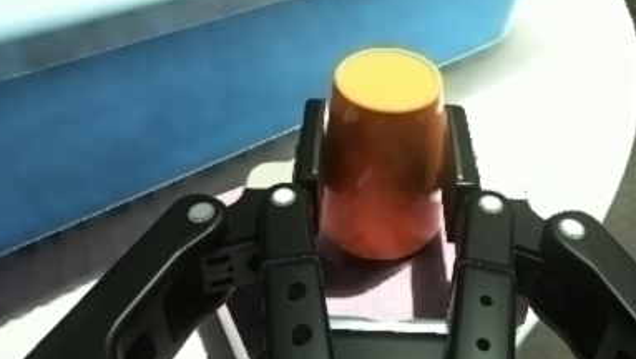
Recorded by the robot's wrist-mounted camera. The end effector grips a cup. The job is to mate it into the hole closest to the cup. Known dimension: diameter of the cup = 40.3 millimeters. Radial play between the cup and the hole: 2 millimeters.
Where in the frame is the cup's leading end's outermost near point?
[377, 260]
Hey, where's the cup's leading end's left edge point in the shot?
[318, 204]
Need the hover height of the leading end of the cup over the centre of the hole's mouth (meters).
0.0031 m
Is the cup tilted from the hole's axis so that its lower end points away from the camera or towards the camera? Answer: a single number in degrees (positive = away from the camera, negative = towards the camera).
+1
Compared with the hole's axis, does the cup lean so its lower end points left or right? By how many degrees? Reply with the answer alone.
Left, 1°
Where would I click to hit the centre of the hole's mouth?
[367, 214]
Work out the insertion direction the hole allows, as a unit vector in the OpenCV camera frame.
[-0.03, 0.86, 0.51]
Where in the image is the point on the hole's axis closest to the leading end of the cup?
[367, 207]
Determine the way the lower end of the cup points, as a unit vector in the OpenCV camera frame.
[-0.04, 0.85, 0.53]
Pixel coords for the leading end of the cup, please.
[379, 208]
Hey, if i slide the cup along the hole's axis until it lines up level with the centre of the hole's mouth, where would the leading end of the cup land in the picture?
[378, 215]
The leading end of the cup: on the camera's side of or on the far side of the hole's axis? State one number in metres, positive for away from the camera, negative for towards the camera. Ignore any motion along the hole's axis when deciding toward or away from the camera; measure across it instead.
-0.0001
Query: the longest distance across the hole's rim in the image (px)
134 px
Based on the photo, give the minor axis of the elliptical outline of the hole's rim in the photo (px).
103 px
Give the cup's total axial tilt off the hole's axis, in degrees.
2°
